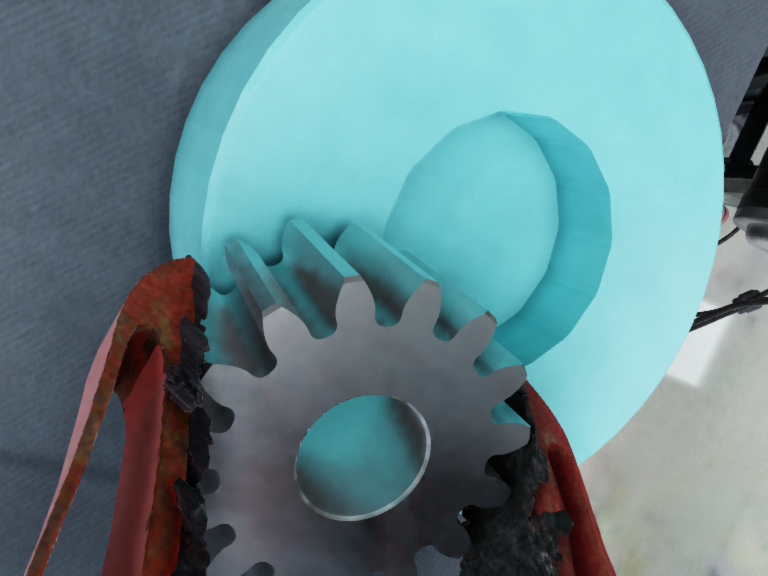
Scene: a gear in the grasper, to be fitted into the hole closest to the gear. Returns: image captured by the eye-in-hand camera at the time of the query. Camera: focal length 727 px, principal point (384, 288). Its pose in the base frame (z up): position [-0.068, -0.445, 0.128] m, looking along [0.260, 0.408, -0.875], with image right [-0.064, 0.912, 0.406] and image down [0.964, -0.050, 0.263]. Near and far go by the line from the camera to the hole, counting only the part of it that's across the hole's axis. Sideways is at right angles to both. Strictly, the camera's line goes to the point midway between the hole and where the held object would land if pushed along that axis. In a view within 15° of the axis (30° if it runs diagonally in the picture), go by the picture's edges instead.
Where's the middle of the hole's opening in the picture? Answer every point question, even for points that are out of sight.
(504, 249)
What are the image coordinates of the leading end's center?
(307, 364)
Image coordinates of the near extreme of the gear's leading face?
(174, 293)
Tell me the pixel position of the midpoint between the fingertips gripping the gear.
(345, 346)
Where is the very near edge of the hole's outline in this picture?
(406, 176)
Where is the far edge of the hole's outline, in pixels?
(586, 310)
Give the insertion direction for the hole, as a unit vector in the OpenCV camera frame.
[-0.41, -0.26, 0.88]
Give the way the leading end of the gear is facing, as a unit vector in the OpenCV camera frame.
[-0.34, -0.32, 0.89]
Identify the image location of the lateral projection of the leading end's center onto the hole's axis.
(527, 258)
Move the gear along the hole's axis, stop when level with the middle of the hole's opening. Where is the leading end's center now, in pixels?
(294, 349)
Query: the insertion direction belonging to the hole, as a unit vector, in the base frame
[0.00, 0.00, -1.00]
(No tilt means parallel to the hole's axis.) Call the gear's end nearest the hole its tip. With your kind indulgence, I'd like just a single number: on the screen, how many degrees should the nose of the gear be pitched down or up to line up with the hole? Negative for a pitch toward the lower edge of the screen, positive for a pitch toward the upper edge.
-5°
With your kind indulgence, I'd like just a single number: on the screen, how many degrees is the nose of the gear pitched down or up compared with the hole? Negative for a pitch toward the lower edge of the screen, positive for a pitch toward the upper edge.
+5°
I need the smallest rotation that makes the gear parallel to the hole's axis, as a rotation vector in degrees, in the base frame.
[-4, -3, 0]
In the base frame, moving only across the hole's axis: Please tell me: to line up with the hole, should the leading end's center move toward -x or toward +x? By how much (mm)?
-x, 14.1 mm
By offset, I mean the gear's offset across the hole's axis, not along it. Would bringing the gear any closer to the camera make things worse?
Yes
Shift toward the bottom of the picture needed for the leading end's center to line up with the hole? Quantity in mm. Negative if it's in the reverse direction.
-30.7
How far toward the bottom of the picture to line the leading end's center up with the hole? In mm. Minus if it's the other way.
-30.7
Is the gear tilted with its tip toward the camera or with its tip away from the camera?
It's tilted 2° with its tip away from the camera.
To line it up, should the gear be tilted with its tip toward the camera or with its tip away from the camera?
Tilt it 2° with its tip toward the camera.
